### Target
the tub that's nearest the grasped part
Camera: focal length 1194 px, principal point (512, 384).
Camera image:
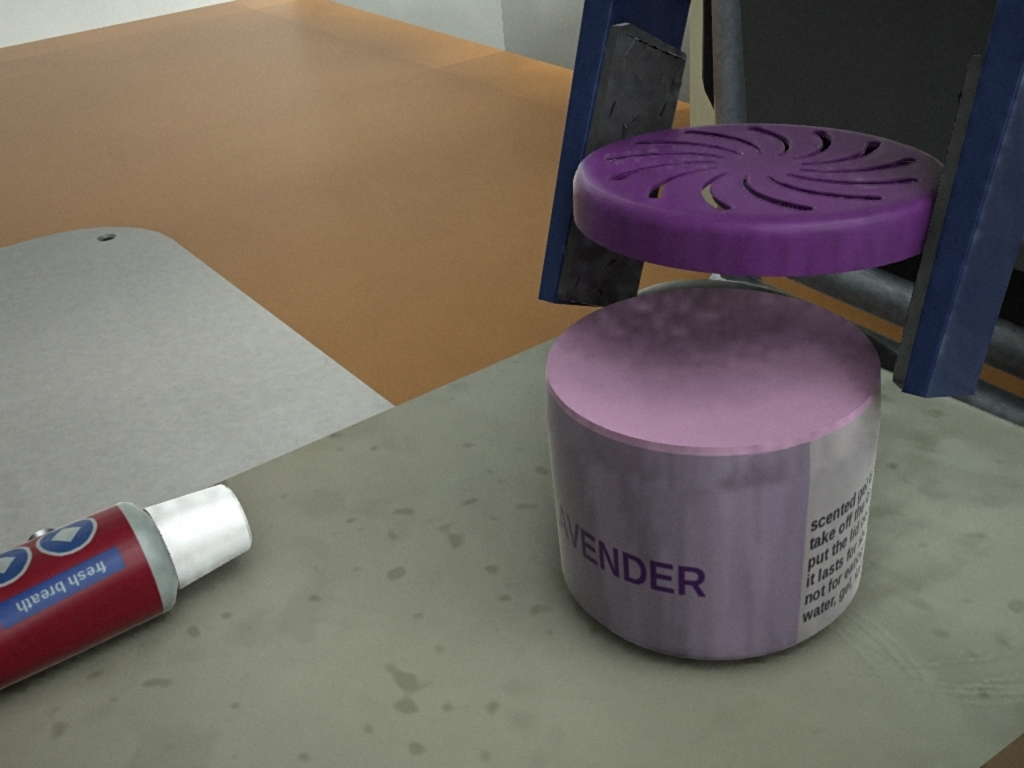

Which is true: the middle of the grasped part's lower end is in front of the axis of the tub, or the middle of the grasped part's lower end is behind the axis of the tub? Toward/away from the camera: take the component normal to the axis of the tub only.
Behind
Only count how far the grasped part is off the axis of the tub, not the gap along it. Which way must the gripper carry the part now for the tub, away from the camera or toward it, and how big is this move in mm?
Toward the camera, 12 mm.
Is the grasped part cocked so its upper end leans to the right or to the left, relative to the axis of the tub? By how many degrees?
Right, 2°
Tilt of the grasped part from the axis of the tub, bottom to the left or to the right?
Left
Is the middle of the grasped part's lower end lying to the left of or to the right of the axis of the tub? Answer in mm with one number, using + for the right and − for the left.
7
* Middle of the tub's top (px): (709, 358)
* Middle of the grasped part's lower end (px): (756, 212)
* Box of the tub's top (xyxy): [546, 288, 880, 447]
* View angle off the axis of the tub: 61°
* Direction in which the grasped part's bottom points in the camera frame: [0.04, 0.90, 0.43]
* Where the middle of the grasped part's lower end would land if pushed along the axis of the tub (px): (753, 326)
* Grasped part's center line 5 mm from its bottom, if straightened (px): (756, 184)
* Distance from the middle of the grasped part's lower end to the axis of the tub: 14 mm
